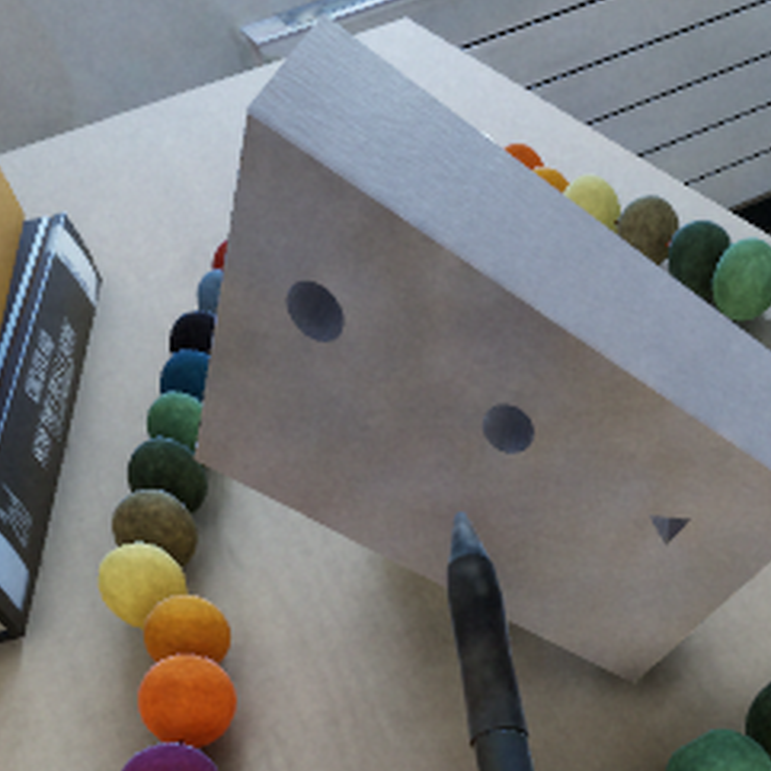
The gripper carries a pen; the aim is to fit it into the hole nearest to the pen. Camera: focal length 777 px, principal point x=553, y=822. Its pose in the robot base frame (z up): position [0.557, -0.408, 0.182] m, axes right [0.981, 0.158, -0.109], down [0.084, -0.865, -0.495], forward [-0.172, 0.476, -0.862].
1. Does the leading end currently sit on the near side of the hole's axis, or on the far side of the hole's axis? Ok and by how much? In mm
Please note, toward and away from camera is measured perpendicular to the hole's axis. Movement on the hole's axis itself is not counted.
Far side, 1.5 mm
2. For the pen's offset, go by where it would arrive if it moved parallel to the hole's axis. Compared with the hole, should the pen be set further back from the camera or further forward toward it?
Further forward
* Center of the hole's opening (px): x=508, y=429
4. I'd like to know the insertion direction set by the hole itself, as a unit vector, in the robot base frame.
[0.00, 1.00, 0.00]
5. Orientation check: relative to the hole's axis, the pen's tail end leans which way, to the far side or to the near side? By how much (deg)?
Far side, 2°
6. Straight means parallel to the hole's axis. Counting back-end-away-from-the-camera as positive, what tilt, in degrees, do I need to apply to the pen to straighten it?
-2 degrees
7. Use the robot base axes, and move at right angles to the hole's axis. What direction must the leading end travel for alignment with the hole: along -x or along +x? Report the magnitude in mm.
+x, 4.4 mm
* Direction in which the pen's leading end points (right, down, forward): [-0.19, -0.92, 0.34]
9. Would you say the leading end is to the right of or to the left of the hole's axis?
Left
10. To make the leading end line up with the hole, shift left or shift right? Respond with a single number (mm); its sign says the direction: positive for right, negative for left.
4.1
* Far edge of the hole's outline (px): x=501, y=451
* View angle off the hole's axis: 36°
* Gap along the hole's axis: 27.6 mm
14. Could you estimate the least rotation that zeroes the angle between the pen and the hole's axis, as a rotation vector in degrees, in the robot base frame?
[-11, 0, -19]
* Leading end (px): x=460, y=515
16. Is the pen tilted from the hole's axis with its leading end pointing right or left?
Left
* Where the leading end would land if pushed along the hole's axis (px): x=488, y=427
